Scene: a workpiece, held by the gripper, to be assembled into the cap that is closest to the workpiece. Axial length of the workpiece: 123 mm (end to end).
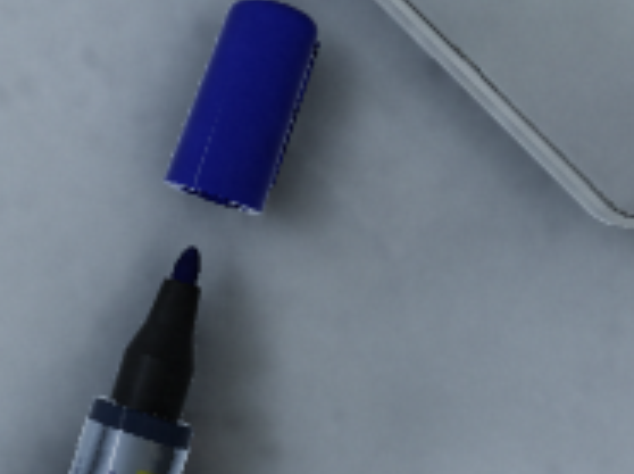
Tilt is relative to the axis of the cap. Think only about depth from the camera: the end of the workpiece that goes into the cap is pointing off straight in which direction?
Away from the camera

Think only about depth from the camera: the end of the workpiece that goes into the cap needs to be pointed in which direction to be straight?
Toward the camera

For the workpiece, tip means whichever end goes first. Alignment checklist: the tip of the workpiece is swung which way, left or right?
left

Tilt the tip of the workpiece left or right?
Right

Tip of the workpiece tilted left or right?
Left
